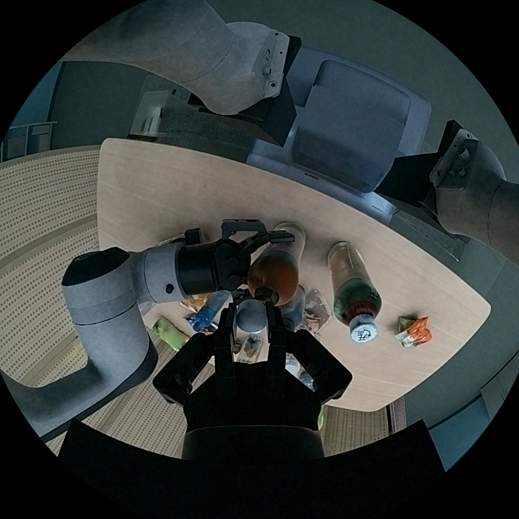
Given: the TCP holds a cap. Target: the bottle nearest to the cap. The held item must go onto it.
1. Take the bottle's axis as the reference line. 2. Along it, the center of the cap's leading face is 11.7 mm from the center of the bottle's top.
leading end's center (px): (251, 310)
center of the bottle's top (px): (263, 304)
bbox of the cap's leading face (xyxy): [236, 298, 266, 321]
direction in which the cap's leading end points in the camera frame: [-0.04, -0.39, 0.92]
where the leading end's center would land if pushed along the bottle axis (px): (254, 303)
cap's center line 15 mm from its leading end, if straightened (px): (247, 320)
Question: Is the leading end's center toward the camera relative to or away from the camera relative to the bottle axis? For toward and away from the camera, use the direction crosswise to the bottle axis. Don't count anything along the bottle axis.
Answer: away
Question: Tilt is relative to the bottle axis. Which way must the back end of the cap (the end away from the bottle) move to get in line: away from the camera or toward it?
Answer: Away from the camera
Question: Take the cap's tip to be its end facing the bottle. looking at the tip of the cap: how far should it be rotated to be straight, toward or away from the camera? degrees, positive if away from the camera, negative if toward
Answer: -8°
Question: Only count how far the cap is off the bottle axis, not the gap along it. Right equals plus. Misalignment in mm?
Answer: -8.0 mm
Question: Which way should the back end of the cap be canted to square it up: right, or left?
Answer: It should be canted left.
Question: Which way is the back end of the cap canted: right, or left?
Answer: It's canted right.
